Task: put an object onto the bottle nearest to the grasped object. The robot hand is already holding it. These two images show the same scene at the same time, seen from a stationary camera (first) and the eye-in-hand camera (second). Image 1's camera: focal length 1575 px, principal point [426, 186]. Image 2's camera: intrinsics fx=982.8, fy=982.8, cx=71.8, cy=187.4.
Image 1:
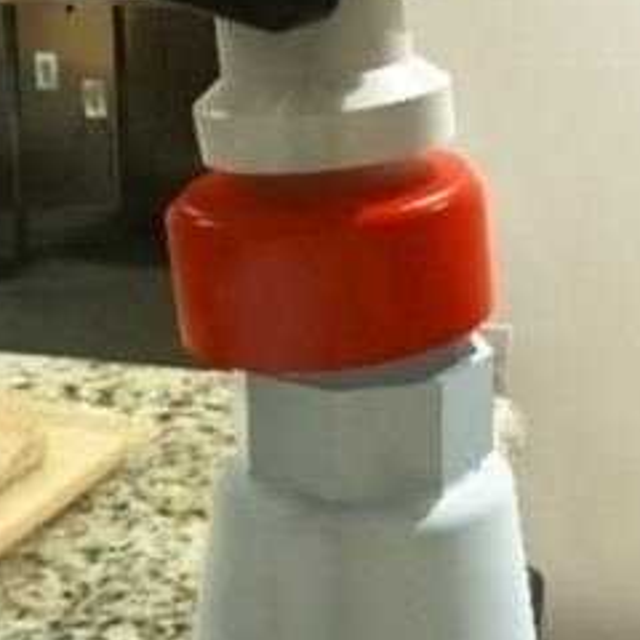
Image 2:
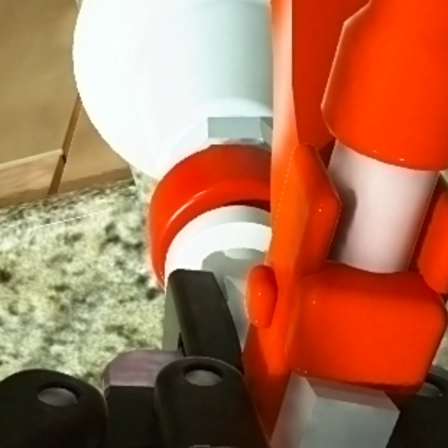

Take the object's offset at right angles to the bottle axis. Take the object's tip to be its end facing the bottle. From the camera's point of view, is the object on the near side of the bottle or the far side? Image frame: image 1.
The far side.
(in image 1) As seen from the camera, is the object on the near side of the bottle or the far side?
far
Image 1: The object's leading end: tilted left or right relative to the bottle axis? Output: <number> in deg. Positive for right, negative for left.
6
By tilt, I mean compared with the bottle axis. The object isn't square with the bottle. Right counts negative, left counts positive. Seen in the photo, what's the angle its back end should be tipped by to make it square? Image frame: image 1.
-6°
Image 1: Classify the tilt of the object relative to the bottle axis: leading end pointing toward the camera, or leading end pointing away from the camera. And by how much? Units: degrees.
away, 1 deg
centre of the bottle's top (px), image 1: [361, 345]
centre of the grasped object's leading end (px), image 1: [339, 315]
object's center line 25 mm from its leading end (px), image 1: [311, 82]
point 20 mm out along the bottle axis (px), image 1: [358, 158]
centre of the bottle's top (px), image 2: [233, 195]
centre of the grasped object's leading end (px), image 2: [229, 215]
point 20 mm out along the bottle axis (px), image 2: [237, 243]
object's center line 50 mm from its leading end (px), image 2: [261, 381]
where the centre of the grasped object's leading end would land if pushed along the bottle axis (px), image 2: [228, 209]
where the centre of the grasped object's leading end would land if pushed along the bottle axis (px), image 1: [339, 338]
